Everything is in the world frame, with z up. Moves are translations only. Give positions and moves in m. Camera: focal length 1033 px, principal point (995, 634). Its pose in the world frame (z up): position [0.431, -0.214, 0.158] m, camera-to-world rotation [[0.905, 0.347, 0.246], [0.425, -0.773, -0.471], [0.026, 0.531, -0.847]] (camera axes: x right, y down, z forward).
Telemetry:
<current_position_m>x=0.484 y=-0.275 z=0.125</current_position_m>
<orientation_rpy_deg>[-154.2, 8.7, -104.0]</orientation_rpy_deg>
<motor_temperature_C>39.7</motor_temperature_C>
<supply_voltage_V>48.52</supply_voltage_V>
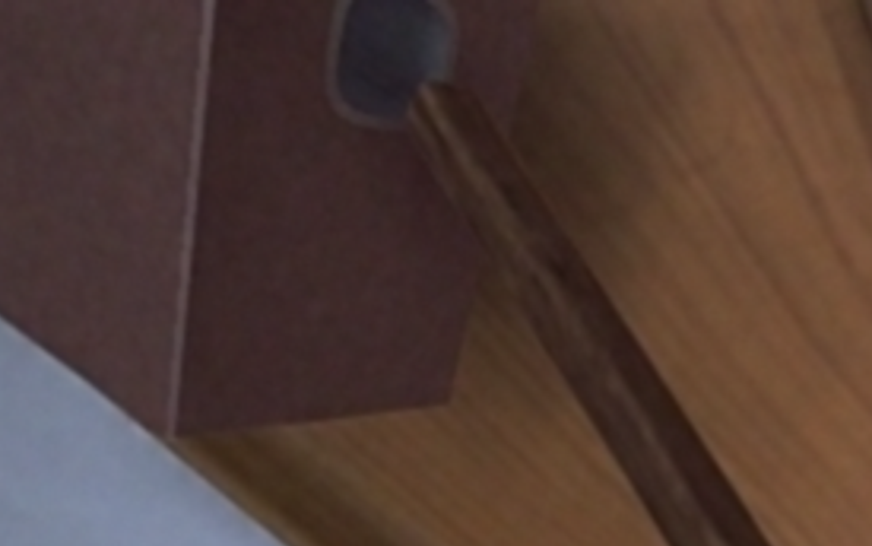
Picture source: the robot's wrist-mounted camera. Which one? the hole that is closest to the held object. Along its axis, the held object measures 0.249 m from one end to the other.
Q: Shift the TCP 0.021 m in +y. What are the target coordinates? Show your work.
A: Now at x=0.484 y=-0.275 z=0.125
Move by x=0.000 y=0.021 z=0.000
x: 0.484 + 0.000 = 0.484
y: -0.275 + 0.021 = -0.254
z: 0.125 + 0.000 = 0.125
So: x=0.484 y=-0.254 z=0.125

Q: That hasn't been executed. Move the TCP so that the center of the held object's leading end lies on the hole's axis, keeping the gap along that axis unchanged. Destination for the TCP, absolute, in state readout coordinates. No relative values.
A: x=0.486 y=-0.275 z=0.121
